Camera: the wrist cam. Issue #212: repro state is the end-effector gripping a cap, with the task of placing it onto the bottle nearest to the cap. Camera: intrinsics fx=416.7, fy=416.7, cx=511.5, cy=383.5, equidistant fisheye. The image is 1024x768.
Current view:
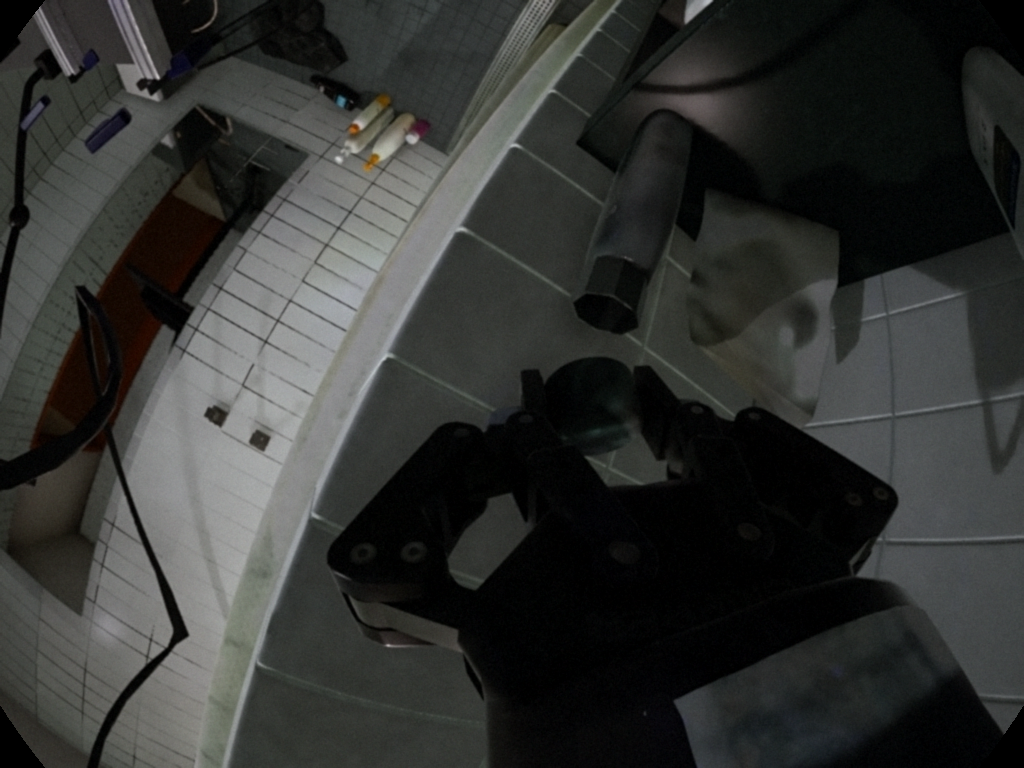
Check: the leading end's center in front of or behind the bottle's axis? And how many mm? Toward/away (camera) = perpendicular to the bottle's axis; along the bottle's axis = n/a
In front, 0.2 mm
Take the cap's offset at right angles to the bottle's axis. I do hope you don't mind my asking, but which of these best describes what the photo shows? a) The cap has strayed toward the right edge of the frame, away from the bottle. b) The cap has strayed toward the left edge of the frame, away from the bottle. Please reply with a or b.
a
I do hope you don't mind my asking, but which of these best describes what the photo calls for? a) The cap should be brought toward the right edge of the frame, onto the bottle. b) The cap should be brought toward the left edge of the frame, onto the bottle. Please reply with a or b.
b
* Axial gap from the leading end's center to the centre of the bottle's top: 32.7 mm
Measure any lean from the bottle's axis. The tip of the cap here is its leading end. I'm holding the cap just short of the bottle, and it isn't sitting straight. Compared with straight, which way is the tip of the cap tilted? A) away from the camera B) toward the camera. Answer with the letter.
A
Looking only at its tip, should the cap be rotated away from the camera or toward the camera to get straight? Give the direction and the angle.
Toward the camera, 16°
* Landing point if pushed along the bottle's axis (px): [609, 315]
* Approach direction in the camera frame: [0.36, -0.88, 0.32]
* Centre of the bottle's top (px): [604, 314]
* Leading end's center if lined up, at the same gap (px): [582, 381]
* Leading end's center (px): [587, 383]
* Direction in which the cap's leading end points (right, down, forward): [-0.05, -0.81, 0.58]
